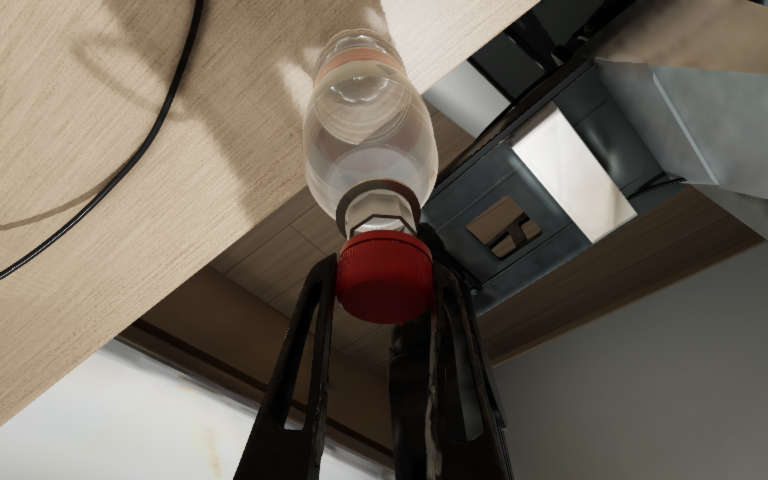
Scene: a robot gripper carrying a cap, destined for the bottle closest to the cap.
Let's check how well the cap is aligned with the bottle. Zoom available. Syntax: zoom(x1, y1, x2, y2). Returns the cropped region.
zoom(300, 200, 460, 360)
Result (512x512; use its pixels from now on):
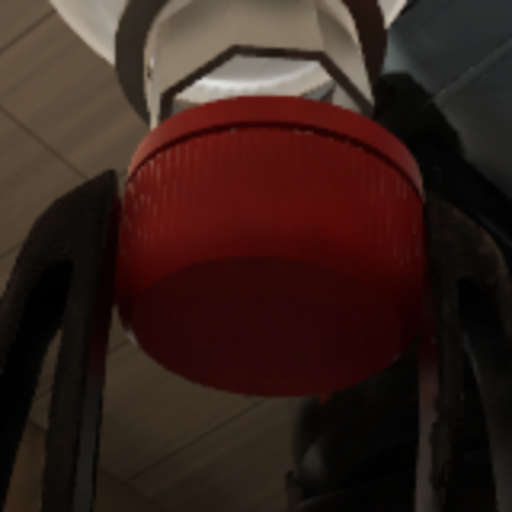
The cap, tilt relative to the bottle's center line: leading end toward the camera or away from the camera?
toward
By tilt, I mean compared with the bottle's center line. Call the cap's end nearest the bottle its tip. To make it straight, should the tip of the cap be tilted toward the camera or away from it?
The tip should be tilted 12° away from the camera.
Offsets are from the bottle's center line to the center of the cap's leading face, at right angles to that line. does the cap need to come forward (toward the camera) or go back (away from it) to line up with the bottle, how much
back, 1.8 mm
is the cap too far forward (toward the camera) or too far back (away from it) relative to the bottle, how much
too far forward, 1.8 mm
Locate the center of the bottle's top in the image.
(262, 134)
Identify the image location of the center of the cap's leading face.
(275, 190)
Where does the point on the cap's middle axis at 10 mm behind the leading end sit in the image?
(269, 271)
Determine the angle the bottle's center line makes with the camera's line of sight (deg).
39
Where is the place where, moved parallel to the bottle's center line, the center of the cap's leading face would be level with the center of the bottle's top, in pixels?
(265, 121)
